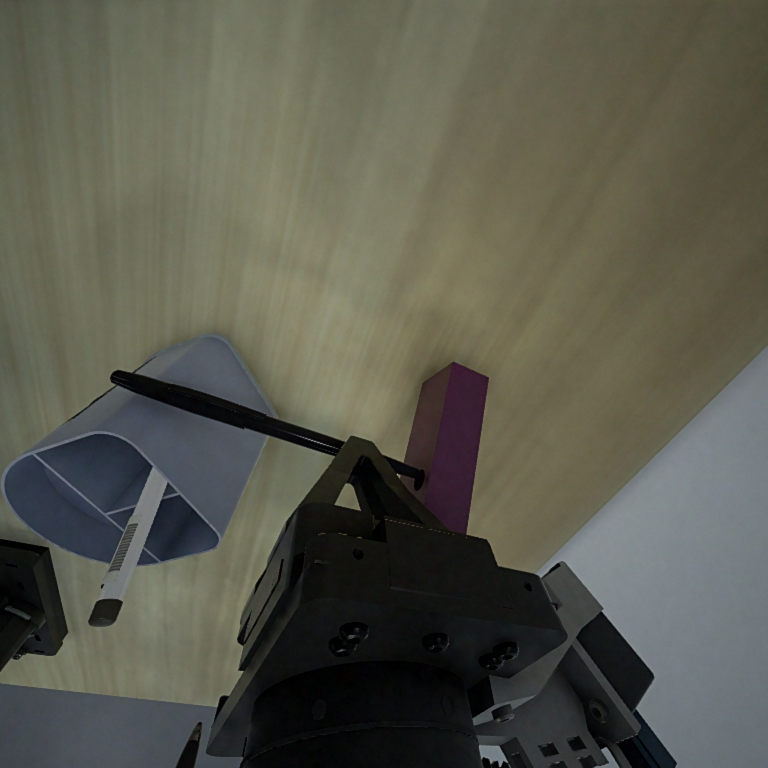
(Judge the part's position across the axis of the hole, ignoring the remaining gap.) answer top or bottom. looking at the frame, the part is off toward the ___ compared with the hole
top
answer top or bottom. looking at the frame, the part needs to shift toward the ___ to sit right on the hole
bottom
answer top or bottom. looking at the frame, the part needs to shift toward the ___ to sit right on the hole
bottom
